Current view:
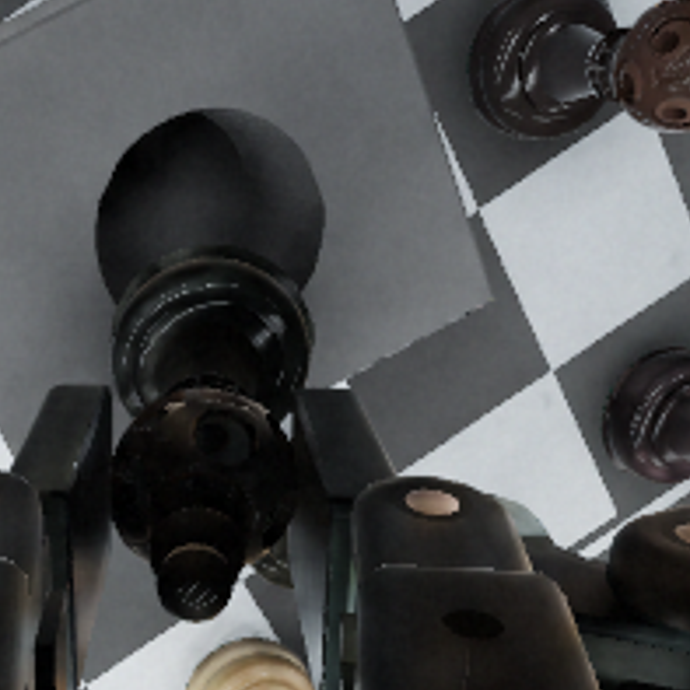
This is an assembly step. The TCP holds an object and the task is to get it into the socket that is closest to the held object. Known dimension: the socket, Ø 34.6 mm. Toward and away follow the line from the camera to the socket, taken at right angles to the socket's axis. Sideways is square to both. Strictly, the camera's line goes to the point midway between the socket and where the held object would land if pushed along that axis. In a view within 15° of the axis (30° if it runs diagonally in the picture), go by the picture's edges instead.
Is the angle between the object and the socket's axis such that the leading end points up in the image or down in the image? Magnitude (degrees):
16° up
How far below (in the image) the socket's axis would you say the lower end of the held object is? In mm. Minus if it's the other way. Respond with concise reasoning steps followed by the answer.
Leading end at (211, 341), socket at (211, 233)
Gap along the axis ≈ 7.3 mm
Pushed straight in, it lands at (195, 330)
Its miss has a component of 93.4 px down in the image
Scale that way ≈ 6.94 px/mm
Offset = 93.4 / 6.94 = 13.5 mm
=> 13.5
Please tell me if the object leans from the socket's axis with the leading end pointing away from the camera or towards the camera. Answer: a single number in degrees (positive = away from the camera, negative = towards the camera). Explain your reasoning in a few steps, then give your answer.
Leading end at (211, 341)
50 mm back along its center line: (206, 509)
If it were straight, that would be at (362, 441)
The difference has a component of 87.7 px towards the camera
At about 8.45 px/mm, that's 87.7 / 8.45 = 10.4 mm
Its back end leans asin(10.4 / 50) = 12° that way, so its leading end points away from the camera
=> 12
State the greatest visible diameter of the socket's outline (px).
248
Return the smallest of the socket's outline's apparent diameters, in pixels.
223
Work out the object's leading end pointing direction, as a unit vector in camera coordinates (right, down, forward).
[0.11, -0.47, 0.88]
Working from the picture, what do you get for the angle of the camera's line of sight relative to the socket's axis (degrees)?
20
